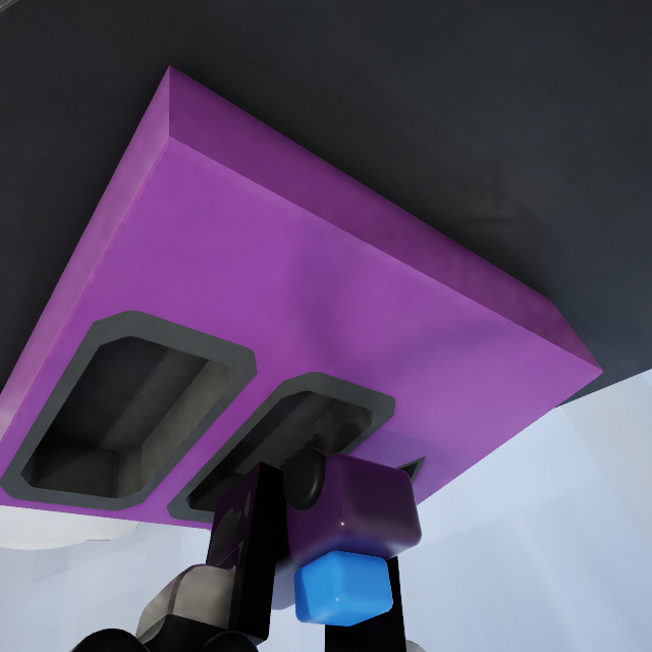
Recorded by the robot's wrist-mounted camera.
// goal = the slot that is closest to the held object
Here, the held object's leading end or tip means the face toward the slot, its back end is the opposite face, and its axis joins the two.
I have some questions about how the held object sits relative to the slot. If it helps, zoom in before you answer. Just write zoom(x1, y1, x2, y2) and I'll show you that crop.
zoom(230, 282, 600, 652)
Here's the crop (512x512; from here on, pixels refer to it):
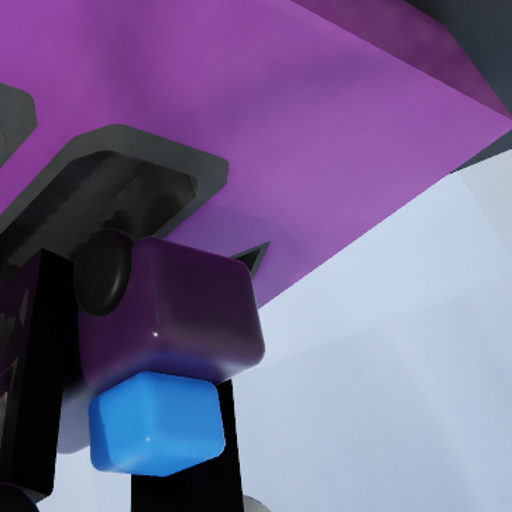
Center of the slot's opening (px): [63, 249]
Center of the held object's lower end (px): [100, 288]
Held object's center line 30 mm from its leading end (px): [111, 462]
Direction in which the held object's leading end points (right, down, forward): [-0.09, -0.75, 0.65]
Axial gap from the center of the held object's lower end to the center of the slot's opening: 9.5 mm
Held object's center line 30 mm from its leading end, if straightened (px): [131, 456]
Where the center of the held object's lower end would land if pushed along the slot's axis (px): [92, 244]

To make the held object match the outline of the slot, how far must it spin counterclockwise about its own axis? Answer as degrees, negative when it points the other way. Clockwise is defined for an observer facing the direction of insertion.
-1.1

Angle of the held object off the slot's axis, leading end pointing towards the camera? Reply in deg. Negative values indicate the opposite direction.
3.4

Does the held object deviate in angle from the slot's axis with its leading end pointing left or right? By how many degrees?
Right, 6.4°
